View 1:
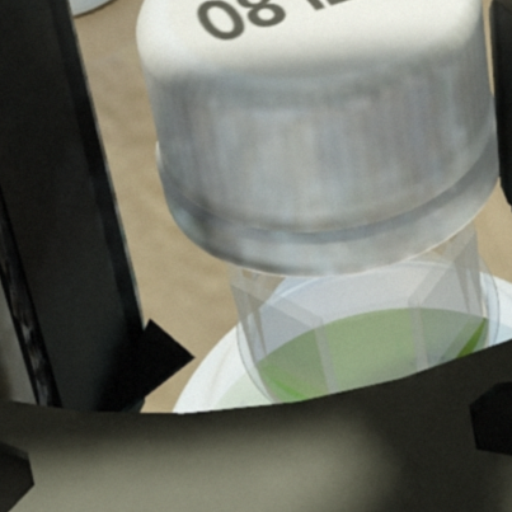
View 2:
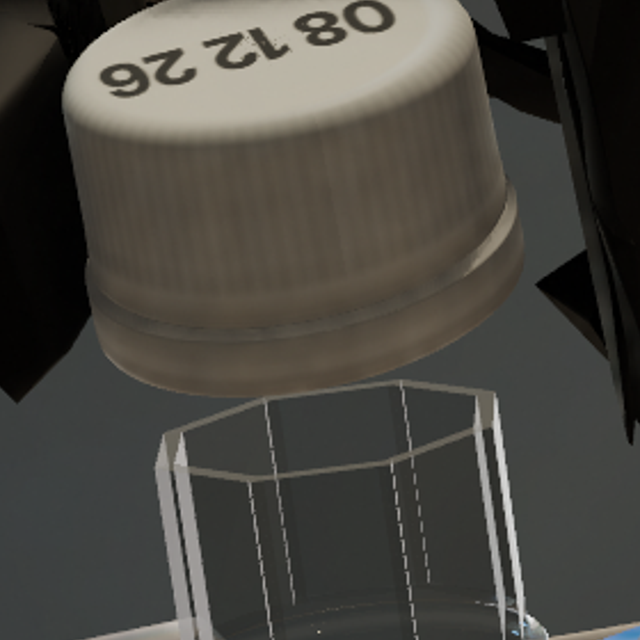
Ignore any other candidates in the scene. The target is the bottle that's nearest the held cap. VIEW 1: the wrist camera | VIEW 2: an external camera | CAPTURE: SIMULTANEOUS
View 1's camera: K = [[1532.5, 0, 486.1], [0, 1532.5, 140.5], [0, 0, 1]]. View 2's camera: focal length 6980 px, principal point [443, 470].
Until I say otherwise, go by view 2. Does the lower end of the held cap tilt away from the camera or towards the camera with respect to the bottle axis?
away
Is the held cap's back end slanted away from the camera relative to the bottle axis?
no
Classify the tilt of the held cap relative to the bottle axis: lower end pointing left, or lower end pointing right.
right
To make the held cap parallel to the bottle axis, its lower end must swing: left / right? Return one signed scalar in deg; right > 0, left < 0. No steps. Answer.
-2
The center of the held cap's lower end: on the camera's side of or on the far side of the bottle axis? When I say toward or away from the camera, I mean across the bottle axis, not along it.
far side
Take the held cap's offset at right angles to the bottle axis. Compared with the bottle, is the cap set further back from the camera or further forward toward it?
Further back
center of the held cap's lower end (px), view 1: [335, 173]
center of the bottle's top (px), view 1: [345, 216]
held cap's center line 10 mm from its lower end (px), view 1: [322, 90]
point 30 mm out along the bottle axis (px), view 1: [306, 8]
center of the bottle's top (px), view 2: [326, 429]
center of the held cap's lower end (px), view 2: [312, 304]
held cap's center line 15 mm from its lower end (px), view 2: [277, 119]
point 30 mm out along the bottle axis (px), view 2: [269, 32]
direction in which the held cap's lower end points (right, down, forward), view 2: [0.16, 0.89, 0.44]
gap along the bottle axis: 9 mm
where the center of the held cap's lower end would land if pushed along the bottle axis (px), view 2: [329, 423]
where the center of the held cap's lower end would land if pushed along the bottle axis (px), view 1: [346, 229]
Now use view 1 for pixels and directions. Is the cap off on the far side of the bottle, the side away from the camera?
No
